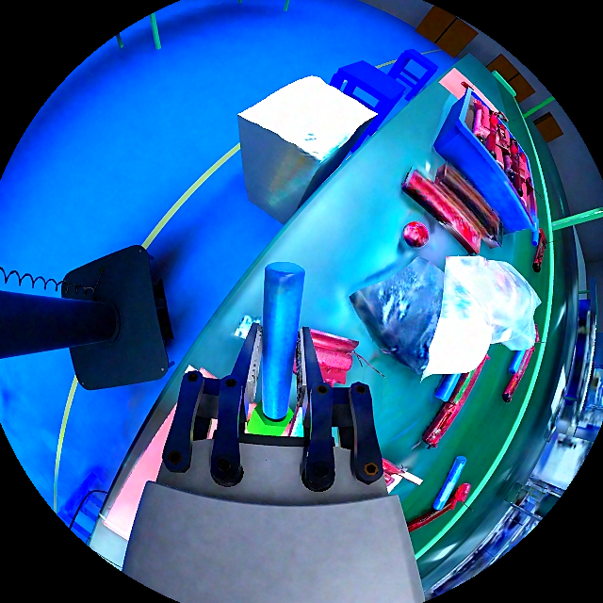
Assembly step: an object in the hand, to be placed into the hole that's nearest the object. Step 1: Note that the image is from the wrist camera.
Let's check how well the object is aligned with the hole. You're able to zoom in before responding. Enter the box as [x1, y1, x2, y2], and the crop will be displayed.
[210, 350, 330, 470]
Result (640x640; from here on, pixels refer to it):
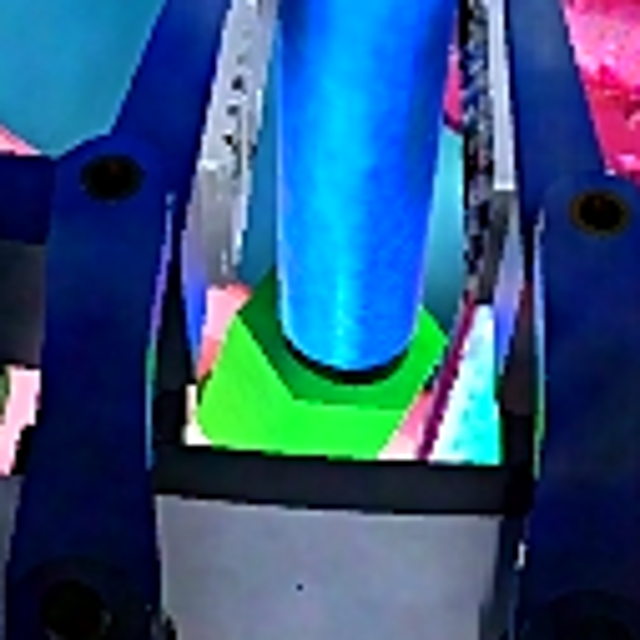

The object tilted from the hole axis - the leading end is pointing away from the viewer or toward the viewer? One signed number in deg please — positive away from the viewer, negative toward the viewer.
6

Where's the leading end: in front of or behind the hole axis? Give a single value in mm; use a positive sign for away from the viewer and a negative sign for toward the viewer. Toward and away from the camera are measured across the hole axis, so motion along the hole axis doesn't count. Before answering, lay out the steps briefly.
Leading end at (349, 319), hole at (344, 328)
Gap along the axis ≈ 3.7 mm
Pushed straight in, it lands at (343, 329)
Its miss has a component of 1.5 px toward the viewer
Scale that way ≈ 4.14 px/mm
Offset = 1.5 / 4.14 = 0.4 mm
Answer: -0.4

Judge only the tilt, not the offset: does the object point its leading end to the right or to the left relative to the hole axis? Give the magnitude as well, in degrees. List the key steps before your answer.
Leading end at (349, 319)
50 mm back along its center line: (359, 137)
If it were straight, that would be at (436, 143)
The difference has a component of 71.6 px to the left
At about 6.5 px/mm, that's 71.6 / 6.5 = 11.0 mm
Its tail end leans asin(11.0 / 50) = 13° that way, so its leading end points to the right
Answer: right, 13 degrees
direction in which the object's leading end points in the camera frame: [-0.11, 0.88, 0.46]
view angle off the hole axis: 38 degrees
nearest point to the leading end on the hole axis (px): (349, 317)
